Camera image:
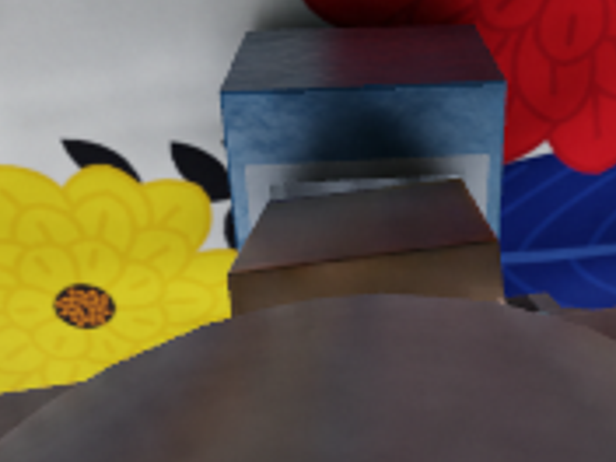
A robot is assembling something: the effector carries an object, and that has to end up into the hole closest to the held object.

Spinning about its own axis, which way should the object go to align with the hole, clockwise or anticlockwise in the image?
It should go clockwise.

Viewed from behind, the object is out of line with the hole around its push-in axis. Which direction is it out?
Counterclockwise

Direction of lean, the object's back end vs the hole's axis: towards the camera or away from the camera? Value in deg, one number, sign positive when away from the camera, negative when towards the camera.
-18

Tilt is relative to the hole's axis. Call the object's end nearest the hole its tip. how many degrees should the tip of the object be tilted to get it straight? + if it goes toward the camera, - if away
+18°
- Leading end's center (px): [376, 284]
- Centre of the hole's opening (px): [371, 261]
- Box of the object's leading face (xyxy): [267, 176, 481, 392]
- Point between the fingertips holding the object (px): [378, 346]
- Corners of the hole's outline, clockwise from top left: [269, 184], [466, 174], [462, 329], [283, 341]
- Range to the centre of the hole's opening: 22.0 cm
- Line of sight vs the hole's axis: 38°
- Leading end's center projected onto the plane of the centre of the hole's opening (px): [374, 261]
